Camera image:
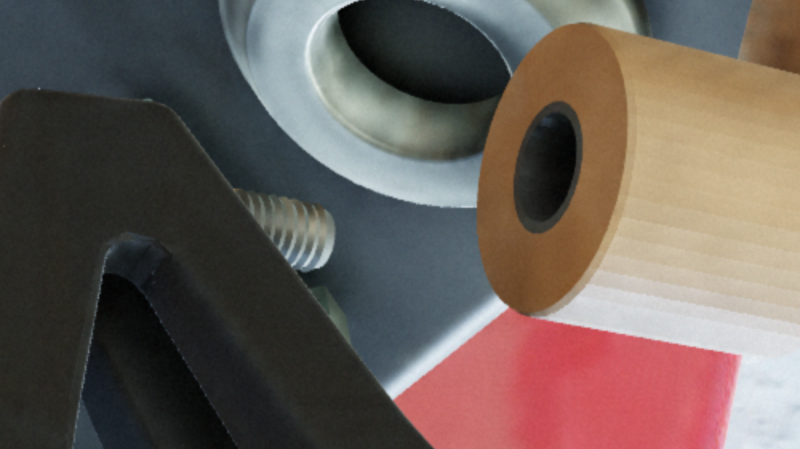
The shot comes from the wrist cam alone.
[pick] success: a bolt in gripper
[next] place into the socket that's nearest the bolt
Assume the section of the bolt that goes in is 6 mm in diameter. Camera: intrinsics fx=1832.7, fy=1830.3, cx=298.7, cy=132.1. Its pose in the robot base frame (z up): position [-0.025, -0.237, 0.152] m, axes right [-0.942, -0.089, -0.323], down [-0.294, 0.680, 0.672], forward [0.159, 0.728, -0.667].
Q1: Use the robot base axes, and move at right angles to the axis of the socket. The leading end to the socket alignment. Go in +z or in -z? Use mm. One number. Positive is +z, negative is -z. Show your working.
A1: Move down in the image ≈ -9.3 mm, along [-0.11, 0.67, 0.74]
Move away from the camera ≈ -21.6 mm, along [0.49, 0.68, -0.54]
z: -9.3 × 0.74 + -21.6 × -0.54 = 4.8 mm
So: 4.8
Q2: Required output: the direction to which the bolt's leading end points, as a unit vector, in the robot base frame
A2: [-0.82, 0.36, -0.45]
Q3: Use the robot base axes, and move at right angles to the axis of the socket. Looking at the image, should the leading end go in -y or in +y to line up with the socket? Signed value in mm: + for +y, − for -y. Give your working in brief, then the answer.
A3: Move down in the image ≈ -9.3 mm, along [-0.11, 0.67, 0.74]
Move away from the camera ≈ -21.6 mm, along [0.49, 0.68, -0.54]
y: -9.3 × 0.67 + -21.6 × 0.68 = -20.9 mm
So: -20.9
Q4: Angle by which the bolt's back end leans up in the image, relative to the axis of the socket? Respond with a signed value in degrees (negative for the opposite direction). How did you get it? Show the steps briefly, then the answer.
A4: Leading end at (321, 239)
10 mm back along its center line: (215, 220)
If it were straight, that would be at (212, 218)
The difference has a component of 0.4 px down in the image
At about 12.02 px/mm, that's 0.4 / 12.02 = 0.0 mm
Its back end leans asin(0.0 / 10) = 0° that way
So: 0
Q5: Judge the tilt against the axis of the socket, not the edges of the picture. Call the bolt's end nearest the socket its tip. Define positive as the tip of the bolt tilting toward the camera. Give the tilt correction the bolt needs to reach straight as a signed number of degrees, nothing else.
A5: 5
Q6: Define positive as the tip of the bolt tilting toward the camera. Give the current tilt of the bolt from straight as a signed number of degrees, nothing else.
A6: -5
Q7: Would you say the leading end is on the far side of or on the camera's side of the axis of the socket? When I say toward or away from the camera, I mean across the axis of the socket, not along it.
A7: Far side
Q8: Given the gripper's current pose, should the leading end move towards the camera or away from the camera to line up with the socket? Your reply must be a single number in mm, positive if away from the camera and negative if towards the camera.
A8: -21.6
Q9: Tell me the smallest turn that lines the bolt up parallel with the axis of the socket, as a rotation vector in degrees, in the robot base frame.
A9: [0, 3, 4]
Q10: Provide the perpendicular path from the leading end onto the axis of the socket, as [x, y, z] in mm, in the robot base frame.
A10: [-9.6, -20.9, 4.9]
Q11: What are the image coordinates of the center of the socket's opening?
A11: (547, 167)
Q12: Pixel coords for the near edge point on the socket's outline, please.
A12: (574, 170)
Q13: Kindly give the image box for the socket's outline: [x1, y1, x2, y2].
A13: [518, 111, 576, 222]
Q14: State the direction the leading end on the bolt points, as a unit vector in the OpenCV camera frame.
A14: [0.88, 0.19, 0.43]
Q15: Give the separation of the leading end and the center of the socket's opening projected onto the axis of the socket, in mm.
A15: 8.3 mm
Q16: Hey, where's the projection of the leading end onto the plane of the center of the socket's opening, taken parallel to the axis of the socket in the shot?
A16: (408, 255)
